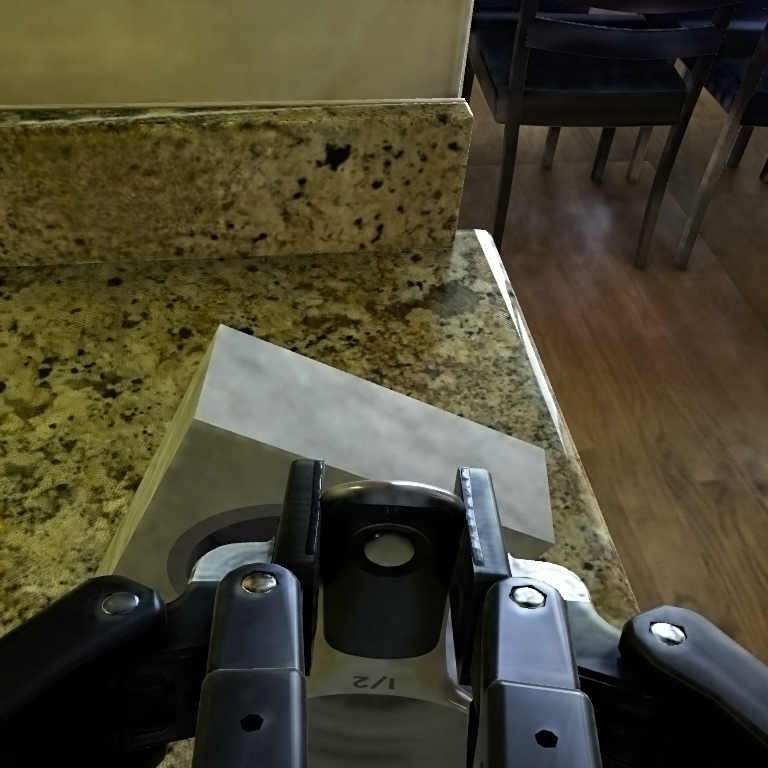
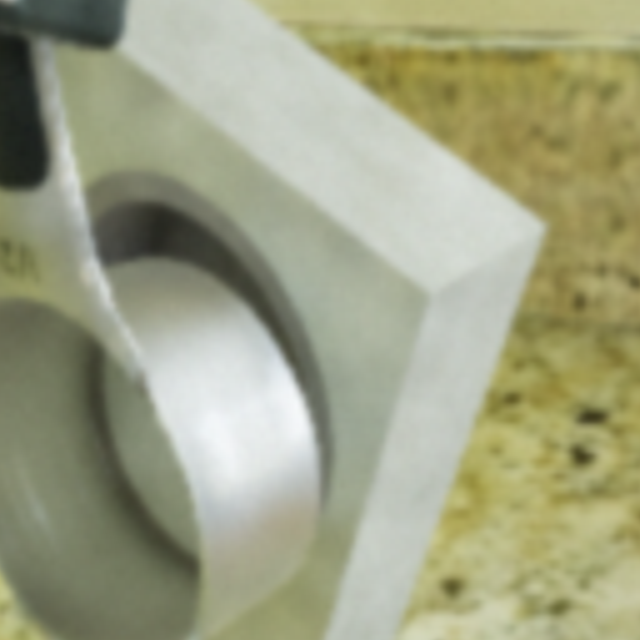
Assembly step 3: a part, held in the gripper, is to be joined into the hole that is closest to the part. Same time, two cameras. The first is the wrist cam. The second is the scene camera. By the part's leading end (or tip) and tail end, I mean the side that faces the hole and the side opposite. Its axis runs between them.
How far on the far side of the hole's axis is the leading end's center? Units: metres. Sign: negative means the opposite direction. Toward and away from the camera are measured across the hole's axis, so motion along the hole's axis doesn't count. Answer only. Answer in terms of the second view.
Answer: -0.019
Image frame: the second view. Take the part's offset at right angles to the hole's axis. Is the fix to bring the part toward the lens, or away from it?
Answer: Away from the lens, 19 mm.
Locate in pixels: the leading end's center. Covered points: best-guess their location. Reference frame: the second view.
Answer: (200, 433)
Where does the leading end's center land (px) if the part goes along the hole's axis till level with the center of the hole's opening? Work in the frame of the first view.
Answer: (378, 589)
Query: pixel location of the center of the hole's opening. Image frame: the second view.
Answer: (187, 378)
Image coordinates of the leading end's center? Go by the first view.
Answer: (375, 642)
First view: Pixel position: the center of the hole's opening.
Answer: (306, 585)
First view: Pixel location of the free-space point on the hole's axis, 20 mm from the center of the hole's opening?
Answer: (298, 649)
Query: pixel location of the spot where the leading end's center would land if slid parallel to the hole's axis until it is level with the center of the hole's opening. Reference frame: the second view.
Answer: (259, 399)
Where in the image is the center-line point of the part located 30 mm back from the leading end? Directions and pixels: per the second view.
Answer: (85, 487)
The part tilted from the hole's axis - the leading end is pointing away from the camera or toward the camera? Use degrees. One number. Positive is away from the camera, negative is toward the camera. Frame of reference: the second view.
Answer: 3
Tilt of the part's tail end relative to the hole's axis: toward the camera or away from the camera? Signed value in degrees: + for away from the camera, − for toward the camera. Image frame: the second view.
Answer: -3
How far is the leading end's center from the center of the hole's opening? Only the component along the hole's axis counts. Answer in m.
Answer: 0.017 m
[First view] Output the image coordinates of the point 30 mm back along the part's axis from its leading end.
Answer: (371, 747)
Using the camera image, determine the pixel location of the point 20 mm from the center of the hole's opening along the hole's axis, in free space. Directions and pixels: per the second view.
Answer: (117, 418)
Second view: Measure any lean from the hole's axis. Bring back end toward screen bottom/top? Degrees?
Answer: Toward screen bottom, 4°
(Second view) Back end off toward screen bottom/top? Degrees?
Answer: Toward screen top, 4°
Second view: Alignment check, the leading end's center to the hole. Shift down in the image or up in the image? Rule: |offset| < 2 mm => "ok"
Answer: Up
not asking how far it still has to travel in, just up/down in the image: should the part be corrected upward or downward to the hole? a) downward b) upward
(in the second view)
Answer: b
